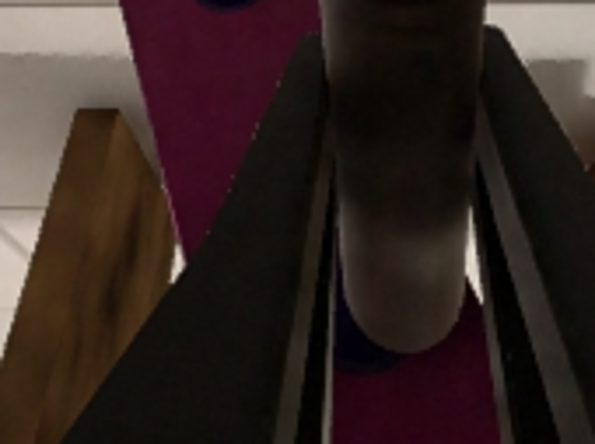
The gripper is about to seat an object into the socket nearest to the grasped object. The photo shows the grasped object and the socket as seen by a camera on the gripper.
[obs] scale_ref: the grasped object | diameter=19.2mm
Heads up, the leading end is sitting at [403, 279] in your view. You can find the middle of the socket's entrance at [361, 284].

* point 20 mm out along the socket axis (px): [358, 250]
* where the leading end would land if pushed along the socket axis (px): [402, 292]

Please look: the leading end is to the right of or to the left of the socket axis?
right

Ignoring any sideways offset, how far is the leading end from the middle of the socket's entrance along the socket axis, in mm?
Hard to tell from nearly end-on: roughly 5 to 21 mm. A look from the side would help.
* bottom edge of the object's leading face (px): [407, 356]
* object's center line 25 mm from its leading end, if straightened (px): [405, 232]
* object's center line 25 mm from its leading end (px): [402, 191]

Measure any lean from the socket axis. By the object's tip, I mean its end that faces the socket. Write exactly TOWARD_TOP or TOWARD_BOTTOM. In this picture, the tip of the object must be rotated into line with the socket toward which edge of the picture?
TOWARD_TOP

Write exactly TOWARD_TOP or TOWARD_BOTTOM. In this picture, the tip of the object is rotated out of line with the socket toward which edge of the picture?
TOWARD_BOTTOM

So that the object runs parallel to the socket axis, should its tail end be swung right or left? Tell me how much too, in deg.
0.1° left

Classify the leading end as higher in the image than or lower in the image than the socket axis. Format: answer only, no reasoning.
lower

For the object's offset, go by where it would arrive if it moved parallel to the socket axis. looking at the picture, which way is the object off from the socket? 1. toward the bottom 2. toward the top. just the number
1
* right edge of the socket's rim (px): [420, 283]
